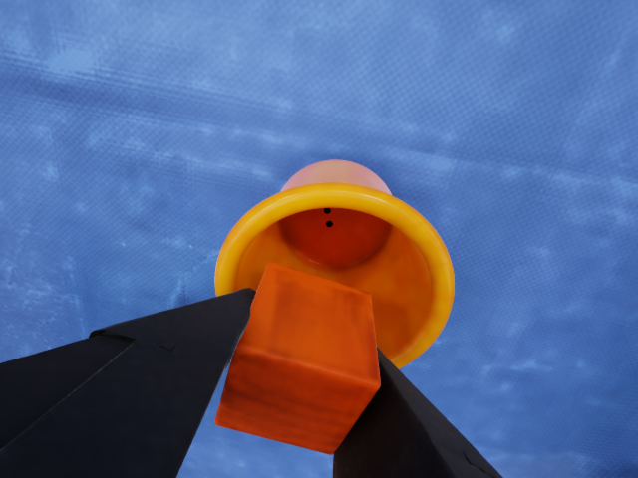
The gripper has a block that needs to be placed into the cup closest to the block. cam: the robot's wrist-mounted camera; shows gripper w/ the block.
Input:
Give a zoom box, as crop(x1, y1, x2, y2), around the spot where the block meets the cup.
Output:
crop(130, 88, 520, 478)
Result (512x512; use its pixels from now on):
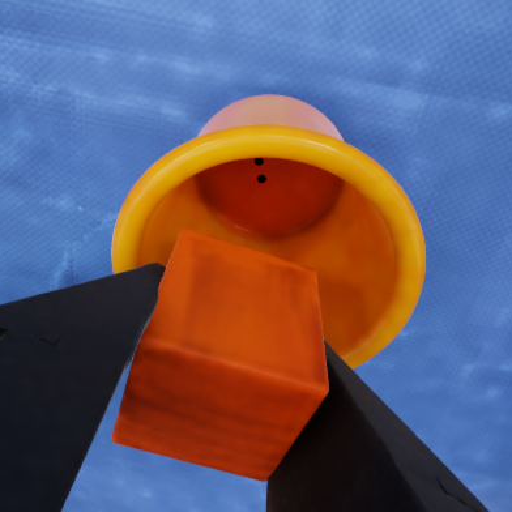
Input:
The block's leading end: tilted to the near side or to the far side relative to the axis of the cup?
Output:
near side
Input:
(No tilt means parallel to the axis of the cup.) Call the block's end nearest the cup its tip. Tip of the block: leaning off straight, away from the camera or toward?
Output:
Toward
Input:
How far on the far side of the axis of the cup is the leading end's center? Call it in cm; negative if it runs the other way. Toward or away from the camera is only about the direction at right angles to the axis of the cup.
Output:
0.3
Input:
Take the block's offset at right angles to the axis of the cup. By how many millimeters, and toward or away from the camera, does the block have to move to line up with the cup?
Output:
3 mm toward the camera.
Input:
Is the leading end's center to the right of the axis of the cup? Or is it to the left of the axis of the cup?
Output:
left
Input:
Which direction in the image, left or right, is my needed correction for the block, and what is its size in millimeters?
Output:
Right, 6 mm
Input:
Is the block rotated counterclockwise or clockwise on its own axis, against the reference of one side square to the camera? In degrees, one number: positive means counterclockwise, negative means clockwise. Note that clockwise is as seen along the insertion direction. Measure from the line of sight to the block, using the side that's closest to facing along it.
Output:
-10
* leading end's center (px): [230, 295]
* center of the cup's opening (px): [266, 281]
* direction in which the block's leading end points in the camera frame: [0.07, -0.49, 0.87]
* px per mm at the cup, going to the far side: 4.3
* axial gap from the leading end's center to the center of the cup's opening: 0.1 cm
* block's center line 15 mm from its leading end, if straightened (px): [220, 355]
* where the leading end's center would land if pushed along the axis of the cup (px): [231, 291]
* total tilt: 4 deg
